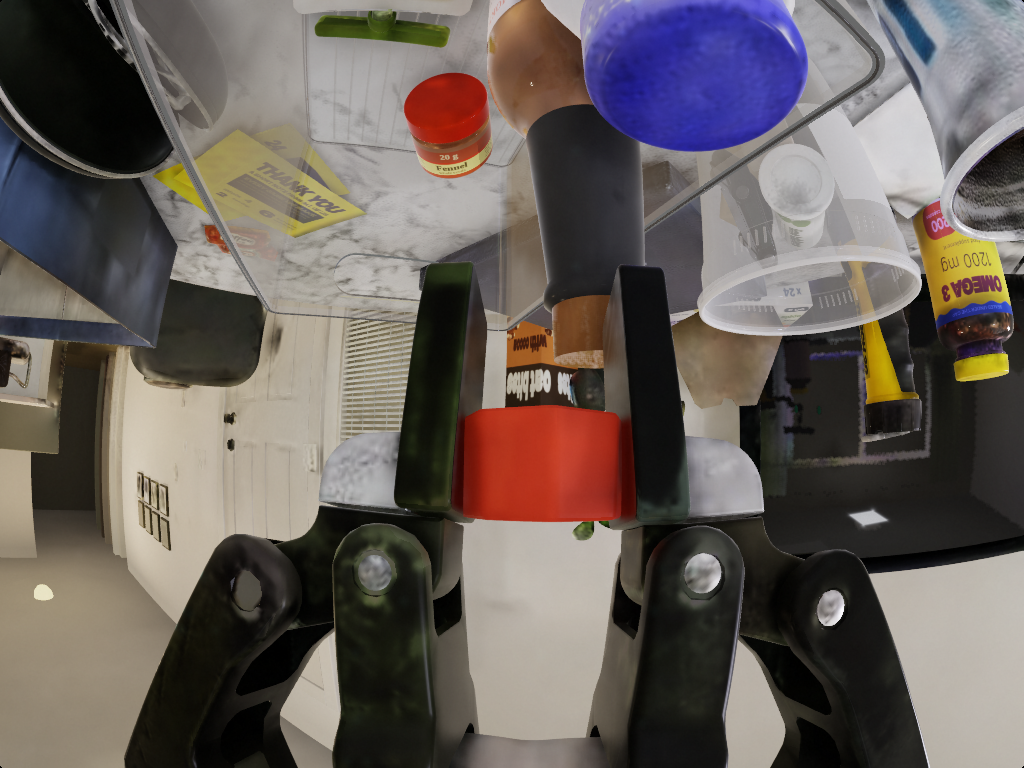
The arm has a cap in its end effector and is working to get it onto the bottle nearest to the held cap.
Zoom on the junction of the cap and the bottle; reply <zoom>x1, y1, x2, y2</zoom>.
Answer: <zoom>210, 80, 780, 650</zoom>
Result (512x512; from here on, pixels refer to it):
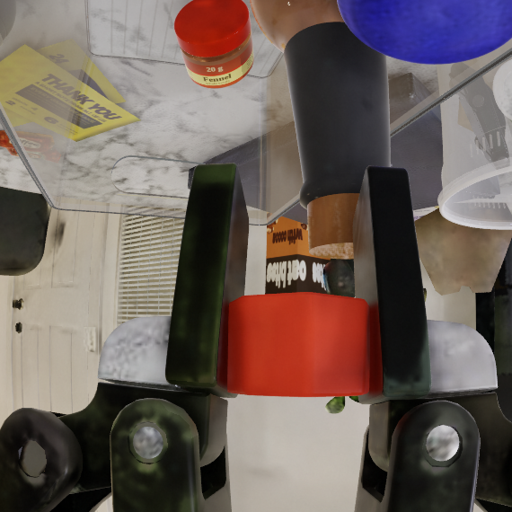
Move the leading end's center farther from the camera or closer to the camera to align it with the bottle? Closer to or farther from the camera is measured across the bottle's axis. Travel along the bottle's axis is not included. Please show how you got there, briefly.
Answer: Leading end at [298, 308], bottle at [350, 251]
Gap along the axis ≈ 15.2 mm
Pushed straight on, it lands at [298, 218]
Its miss has a component of 33.1 px closer to the camera
Scale that way ≈ 1.11 px/mm
Offset = 33.1 / 1.11 = 29.8 mm
So: farther
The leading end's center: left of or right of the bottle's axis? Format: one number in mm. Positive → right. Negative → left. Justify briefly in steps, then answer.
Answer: Leading end at [298, 308], bottle at [350, 251]
Gap along the axis ≈ 15.2 mm
Pushed straight on, it lands at [298, 218]
Its miss has a component of 49.2 px left
Scale that way ≈ 4.84 px/mm
Offset = 49.2 / 4.84 = 10.2 mm
So: -10.2
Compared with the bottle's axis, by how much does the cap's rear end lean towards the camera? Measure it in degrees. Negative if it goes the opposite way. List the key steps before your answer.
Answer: If it were straight, the cap would be seen about 87° from end-on
It's seen about 80° from end-on
Its rear end leans 87 - 80 = 7° closer to the camera, so its leading end points farther from the camera
So: 7
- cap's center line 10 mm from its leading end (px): [297, 369]
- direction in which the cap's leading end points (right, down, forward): [0.02, -0.96, 0.27]
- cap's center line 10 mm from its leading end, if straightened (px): [298, 369]
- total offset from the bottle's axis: 31.6 mm
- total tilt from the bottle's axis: 7°
